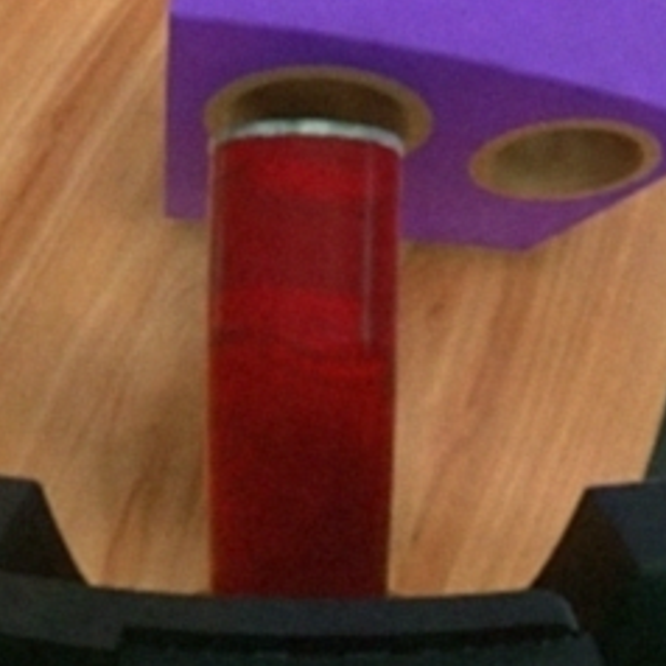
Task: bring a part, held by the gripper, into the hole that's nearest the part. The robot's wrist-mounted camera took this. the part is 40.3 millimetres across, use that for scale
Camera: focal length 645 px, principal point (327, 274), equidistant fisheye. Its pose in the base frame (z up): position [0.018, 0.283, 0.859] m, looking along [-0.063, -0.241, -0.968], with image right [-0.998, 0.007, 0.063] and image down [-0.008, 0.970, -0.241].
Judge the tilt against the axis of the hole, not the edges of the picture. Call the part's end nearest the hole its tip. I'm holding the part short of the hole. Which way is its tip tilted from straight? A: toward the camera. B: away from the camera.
A
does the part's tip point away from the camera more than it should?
no
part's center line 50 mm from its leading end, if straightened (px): (299, 388)
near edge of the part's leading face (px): (306, 119)
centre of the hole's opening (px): (317, 126)
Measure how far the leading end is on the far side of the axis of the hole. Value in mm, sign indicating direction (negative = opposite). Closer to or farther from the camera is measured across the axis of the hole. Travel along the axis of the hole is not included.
-5
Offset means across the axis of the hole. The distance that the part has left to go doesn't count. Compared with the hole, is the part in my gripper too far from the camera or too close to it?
It's too close to the camera.
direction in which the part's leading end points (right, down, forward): [0.02, -1.00, 0.02]
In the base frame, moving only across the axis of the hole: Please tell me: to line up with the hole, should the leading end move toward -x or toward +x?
-x
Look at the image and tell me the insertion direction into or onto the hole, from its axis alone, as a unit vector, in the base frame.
[-0.03, -1.00, 0.00]
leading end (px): (306, 144)
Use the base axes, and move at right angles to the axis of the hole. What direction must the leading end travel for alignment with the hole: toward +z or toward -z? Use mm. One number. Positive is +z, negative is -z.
-5
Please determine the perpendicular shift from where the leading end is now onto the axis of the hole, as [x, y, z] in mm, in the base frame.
[-2.4, 0.1, -4.9]
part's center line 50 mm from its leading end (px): (301, 385)
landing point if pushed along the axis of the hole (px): (307, 115)
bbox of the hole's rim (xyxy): [223, 77, 412, 164]
